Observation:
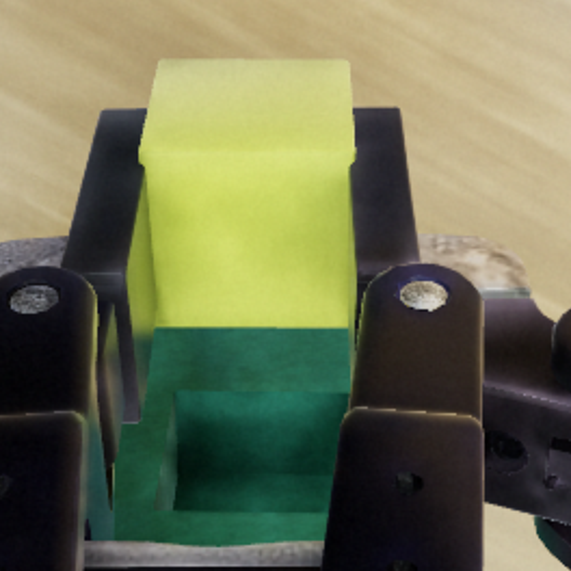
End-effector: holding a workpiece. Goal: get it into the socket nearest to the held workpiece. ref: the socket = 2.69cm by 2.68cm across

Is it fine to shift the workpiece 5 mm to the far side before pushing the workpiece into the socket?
No. That move goes the wrong way. Tilt the workpiece's tail end 3.1° to the far side, pivoting on its leading end. Shift the workpiece 5 mm to the near side. Then guide it straight in.
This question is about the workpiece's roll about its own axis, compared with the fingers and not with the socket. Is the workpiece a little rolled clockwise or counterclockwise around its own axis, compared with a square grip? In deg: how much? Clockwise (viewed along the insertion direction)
Counterclockwise, 0.3°
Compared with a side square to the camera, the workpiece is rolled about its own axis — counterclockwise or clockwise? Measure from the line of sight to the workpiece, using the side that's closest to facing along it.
Clockwise
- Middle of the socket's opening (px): (259, 448)
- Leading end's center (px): (253, 272)
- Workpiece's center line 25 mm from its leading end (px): (250, 110)
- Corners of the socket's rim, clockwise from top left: (174, 390), (352, 392), (355, 514), (152, 510)
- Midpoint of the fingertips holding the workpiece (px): (252, 171)
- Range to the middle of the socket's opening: 19.5 cm
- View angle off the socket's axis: 51.4°
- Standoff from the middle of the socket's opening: 26 mm
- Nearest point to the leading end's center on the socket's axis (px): (256, 292)
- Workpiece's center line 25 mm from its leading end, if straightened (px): (251, 105)
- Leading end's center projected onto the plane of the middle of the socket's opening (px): (256, 426)
